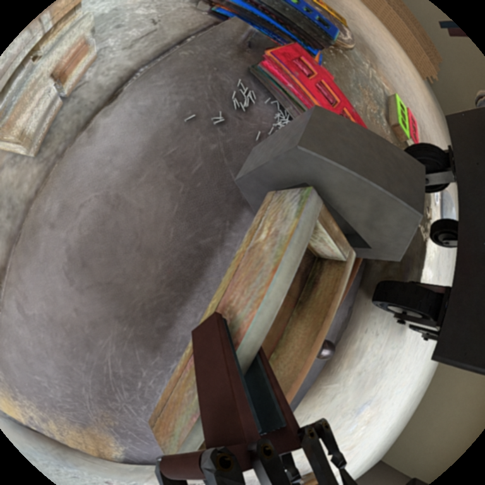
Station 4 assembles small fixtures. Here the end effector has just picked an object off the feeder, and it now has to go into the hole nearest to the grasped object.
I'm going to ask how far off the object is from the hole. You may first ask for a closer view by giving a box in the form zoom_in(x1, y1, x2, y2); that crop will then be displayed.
zoom_in(190, 140, 460, 410)
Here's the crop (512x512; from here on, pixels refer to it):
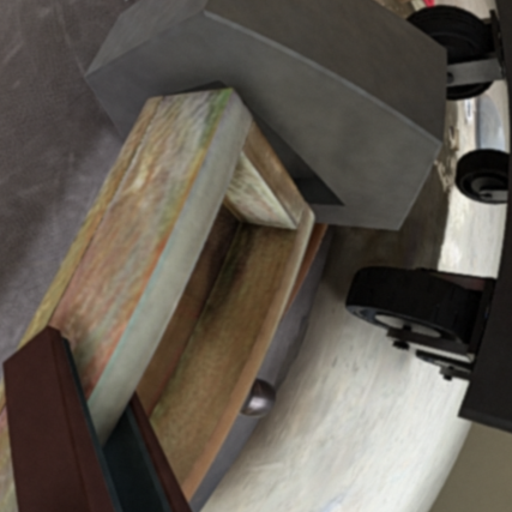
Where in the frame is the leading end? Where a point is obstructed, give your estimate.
[243, 162]
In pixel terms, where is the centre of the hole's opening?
[256, 155]
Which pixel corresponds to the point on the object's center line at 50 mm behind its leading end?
[194, 281]
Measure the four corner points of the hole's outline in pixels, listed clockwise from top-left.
[149, 101], [219, 79], [345, 206], [276, 202]
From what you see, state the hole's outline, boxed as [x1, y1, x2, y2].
[149, 79, 345, 206]
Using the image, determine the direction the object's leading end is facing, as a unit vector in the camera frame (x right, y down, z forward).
[0.45, -0.86, 0.25]
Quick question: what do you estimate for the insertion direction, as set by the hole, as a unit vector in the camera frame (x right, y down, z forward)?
[0.43, -0.88, 0.18]
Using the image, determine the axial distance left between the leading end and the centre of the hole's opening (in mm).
7 mm
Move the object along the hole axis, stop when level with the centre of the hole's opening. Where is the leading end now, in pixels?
[249, 146]
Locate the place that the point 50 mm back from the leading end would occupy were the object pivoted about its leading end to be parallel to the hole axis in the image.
[194, 282]
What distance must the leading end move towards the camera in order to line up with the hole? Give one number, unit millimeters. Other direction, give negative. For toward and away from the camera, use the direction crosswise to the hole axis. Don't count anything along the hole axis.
-5
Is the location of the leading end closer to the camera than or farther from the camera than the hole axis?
closer
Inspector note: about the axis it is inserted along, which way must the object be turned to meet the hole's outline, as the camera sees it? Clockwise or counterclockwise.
counterclockwise
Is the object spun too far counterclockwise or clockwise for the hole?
Clockwise
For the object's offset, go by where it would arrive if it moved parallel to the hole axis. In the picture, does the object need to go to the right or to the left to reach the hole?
It needs to go to the right.
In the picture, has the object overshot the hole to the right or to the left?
It has overshot to the left.
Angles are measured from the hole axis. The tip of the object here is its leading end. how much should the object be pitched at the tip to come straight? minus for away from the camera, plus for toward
+5°
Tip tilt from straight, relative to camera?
5° away from the camera.
